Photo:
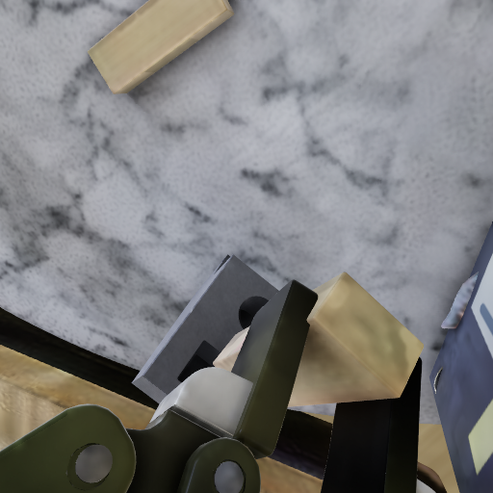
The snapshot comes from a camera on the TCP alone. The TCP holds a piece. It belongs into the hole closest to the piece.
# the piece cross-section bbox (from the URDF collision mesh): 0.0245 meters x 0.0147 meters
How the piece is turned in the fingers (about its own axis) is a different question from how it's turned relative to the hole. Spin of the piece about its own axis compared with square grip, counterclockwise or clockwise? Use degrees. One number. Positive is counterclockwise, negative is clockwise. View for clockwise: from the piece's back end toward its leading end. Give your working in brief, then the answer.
Across its leading end, its midline runs from (223, 348) to (272, 393)
Square in the fingers, that would run from (220, 354) to (276, 387)
So it's rolled about 12° clockwise
=> -12
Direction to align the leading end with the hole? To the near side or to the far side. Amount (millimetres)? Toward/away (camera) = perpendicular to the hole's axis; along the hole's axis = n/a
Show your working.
Leading end at (248, 370), hole at (218, 379)
Gap along the axis ≈ 27.1 mm
Pushed straight in, it lands at (224, 378)
Its miss has a component of 6.6 px to the far side
Scale that way ≈ 2.26 px/mm
Offset = 6.6 / 2.26 = 2.9 mm
=> near side, 2.9 mm
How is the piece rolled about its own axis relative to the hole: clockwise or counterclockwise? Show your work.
Across its leading end, its midline runs from (223, 348) to (272, 393)
Matched to the hole, that would run from (222, 350) to (274, 390)
So it's rolled about 5° clockwise
=> clockwise
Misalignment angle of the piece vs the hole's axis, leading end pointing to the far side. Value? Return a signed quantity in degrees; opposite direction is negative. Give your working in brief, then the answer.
If it were straight, the piece would be seen about 23° from end-on
It's seen about 22° from end-on
Its back end leans 23 - 22 = 1° to the near side, so its leading end points to the far side
=> 1
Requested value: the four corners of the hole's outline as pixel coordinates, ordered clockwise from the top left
(204, 339), (257, 380), (233, 422), (176, 378)
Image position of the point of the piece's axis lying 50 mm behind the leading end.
(315, 349)
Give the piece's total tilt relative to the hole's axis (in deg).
1°
